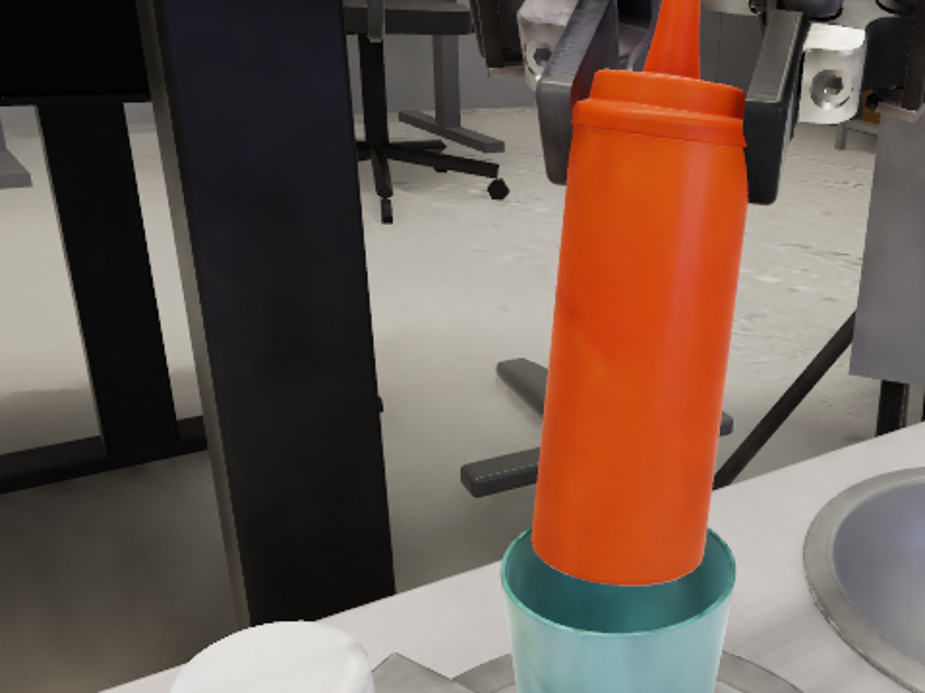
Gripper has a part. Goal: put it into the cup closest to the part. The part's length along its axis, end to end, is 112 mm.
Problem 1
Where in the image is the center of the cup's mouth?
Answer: (619, 563)
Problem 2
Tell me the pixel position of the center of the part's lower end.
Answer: (618, 549)
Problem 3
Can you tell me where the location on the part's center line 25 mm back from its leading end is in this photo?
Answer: (631, 432)
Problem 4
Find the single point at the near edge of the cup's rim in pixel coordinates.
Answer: (617, 634)
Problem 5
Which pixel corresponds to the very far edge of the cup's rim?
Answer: (621, 506)
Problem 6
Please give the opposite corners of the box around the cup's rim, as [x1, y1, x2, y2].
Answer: [506, 506, 729, 633]
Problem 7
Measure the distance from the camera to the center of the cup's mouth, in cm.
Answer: 21.3 cm
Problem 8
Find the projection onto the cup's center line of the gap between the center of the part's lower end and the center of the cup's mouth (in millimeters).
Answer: 5.4
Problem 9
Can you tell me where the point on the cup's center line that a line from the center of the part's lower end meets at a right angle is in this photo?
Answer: (620, 541)
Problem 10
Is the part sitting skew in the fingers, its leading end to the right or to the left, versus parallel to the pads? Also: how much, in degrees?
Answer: 2 deg left
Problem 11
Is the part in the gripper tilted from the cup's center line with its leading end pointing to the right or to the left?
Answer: left
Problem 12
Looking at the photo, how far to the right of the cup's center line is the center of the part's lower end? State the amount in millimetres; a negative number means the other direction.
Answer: -0.5
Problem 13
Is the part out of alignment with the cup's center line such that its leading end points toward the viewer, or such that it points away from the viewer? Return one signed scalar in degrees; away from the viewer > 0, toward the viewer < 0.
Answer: -9
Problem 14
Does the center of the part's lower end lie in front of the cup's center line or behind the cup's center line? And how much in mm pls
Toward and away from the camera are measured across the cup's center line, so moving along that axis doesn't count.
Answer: 2.9 mm in front
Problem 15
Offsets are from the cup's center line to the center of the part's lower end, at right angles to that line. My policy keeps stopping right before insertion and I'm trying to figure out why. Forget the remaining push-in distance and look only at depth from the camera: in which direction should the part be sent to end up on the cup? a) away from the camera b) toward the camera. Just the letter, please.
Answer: a
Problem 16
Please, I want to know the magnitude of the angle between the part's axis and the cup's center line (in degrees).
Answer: 10
